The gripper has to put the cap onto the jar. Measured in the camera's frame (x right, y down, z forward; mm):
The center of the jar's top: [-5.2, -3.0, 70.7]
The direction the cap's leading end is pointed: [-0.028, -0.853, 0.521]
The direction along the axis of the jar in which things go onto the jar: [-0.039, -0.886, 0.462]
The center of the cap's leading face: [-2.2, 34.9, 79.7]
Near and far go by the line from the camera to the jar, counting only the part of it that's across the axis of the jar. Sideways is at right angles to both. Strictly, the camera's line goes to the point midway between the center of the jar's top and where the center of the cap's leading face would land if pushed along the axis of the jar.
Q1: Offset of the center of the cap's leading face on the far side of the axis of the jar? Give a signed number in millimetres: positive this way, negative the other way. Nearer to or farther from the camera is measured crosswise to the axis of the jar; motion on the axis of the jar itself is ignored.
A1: 25.4

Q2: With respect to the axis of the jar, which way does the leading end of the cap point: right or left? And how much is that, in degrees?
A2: right, 1°

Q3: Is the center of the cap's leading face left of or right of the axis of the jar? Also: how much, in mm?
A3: right, 2.9 mm

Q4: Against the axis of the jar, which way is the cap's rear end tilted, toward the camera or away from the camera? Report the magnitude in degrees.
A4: toward, 4°
